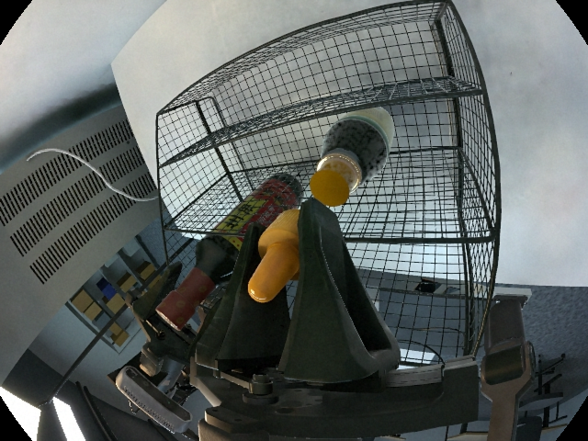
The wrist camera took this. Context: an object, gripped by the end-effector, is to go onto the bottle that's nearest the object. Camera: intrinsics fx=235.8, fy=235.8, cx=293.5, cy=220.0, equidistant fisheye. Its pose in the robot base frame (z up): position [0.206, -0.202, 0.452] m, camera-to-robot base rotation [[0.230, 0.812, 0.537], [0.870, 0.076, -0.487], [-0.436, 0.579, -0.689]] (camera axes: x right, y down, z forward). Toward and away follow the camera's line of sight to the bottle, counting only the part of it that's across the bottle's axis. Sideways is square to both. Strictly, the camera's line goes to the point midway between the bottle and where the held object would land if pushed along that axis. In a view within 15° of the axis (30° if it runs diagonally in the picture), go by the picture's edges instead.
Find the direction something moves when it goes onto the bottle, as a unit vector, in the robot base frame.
[0.00, 0.00, -1.00]

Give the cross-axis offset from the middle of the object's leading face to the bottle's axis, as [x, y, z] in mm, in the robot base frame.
[-8.9, 5.1, 0.0]

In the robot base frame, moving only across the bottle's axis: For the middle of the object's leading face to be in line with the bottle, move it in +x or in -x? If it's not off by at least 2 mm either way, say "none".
-x

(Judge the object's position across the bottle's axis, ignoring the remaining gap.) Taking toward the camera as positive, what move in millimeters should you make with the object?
10 mm

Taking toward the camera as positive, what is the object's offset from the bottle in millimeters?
-10 mm

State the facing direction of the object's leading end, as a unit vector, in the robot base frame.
[0.15, -0.09, -0.99]

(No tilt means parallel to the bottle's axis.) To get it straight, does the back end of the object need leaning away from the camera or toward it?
Away from the camera

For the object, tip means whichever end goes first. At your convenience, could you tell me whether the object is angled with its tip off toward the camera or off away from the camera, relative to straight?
Away
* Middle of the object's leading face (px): [300, 235]
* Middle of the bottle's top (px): [329, 188]
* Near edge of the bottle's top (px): [339, 173]
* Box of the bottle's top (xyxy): [309, 169, 349, 206]
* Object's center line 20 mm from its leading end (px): [284, 257]
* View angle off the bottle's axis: 35°
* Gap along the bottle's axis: 34 mm
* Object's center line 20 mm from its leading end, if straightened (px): [283, 262]
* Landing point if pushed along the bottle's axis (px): [323, 201]
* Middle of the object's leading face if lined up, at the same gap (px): [306, 222]
